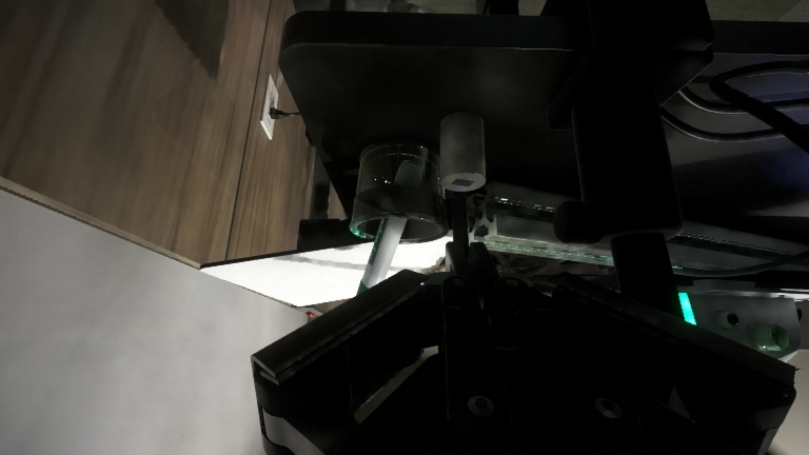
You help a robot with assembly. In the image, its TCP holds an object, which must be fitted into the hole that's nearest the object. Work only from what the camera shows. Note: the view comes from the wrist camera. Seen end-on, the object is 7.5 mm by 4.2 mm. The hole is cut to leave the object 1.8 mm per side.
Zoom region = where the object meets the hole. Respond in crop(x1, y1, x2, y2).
crop(390, 150, 500, 260)
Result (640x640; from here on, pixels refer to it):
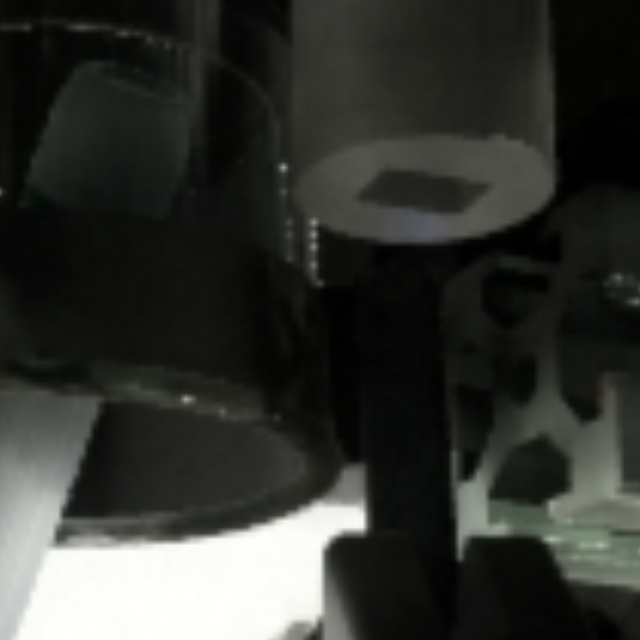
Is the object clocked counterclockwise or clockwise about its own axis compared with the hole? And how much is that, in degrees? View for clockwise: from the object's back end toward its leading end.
Hard to tell from this view: somewhere between 9 degrees counterclockwise and 45 degrees counterclockwise. I'd look again from closer, or from another side.
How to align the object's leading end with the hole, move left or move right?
right
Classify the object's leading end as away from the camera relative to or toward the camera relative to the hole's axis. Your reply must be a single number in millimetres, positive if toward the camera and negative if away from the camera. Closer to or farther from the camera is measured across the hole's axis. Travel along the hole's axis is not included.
-0.4
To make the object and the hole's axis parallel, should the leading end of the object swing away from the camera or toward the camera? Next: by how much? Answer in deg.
toward, 13 degrees
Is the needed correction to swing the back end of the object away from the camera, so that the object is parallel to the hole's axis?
yes
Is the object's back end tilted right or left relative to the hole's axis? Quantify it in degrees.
right, 2 degrees
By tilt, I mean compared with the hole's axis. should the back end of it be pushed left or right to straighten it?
left
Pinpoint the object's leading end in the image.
(395, 276)
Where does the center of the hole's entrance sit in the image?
(422, 192)
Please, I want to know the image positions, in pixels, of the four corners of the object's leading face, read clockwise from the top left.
(357, 263), (438, 263), (433, 288), (354, 289)
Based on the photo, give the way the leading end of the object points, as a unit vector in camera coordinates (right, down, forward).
[0.03, -0.86, 0.50]
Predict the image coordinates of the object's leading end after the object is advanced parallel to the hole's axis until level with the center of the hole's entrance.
(394, 195)
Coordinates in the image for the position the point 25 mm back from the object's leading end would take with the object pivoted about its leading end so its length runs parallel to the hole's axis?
(400, 534)
